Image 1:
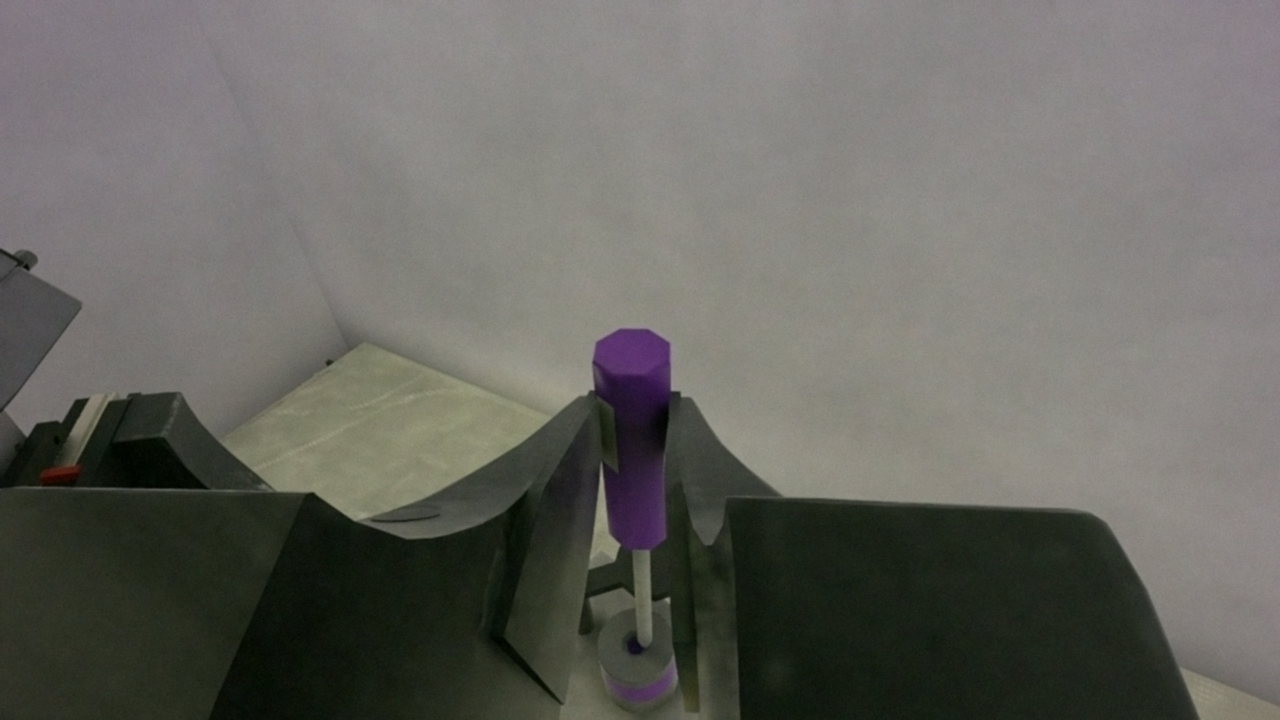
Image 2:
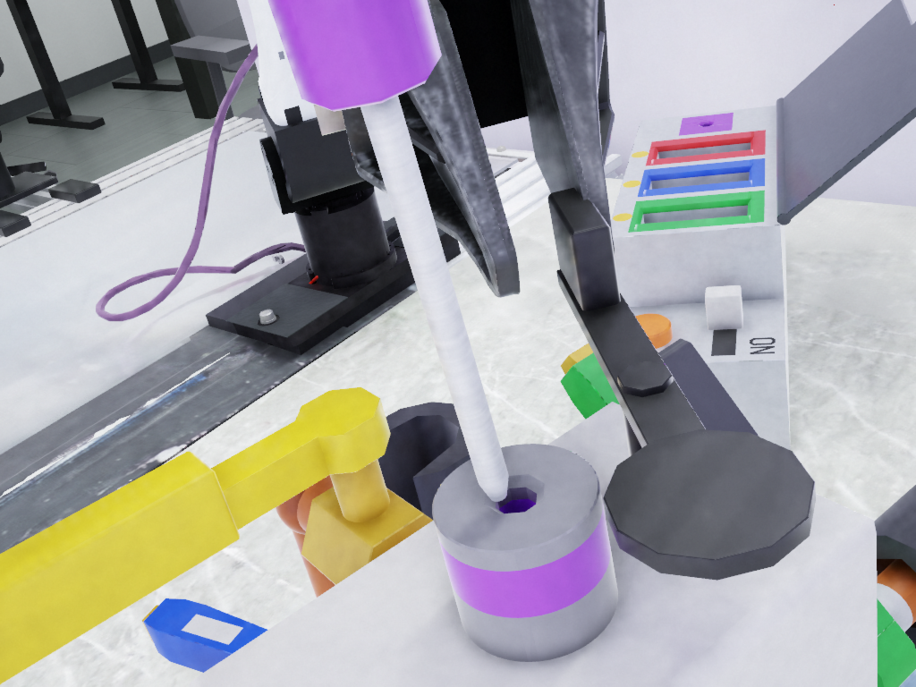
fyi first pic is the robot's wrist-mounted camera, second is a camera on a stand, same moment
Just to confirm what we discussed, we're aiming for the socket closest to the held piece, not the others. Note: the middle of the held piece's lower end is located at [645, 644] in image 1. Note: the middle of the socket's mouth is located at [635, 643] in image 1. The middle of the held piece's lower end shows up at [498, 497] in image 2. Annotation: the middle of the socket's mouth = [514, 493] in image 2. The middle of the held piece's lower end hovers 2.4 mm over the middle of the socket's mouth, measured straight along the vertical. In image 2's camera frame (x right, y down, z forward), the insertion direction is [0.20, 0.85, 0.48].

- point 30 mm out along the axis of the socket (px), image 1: [627, 596]
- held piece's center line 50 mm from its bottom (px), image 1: [641, 565]
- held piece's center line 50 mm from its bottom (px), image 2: [416, 224]
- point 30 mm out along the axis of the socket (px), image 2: [479, 338]
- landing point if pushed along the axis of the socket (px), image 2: [501, 508]
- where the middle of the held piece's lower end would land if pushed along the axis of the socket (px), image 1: [645, 647]
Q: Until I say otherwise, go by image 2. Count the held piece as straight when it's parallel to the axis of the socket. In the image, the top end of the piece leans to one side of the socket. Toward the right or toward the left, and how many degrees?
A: Toward the left, 3°
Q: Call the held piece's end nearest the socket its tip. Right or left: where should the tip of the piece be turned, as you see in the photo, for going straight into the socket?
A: left
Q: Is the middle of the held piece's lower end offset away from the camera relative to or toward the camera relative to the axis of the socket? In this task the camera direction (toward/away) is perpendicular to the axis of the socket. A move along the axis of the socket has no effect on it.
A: toward
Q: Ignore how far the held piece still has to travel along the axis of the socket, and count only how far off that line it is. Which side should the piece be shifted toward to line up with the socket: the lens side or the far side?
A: the far side
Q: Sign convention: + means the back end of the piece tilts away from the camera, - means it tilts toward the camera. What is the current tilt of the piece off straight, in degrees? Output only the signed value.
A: -2
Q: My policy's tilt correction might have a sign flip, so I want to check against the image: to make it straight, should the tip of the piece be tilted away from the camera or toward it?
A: The tip should be tilted toward the camera.
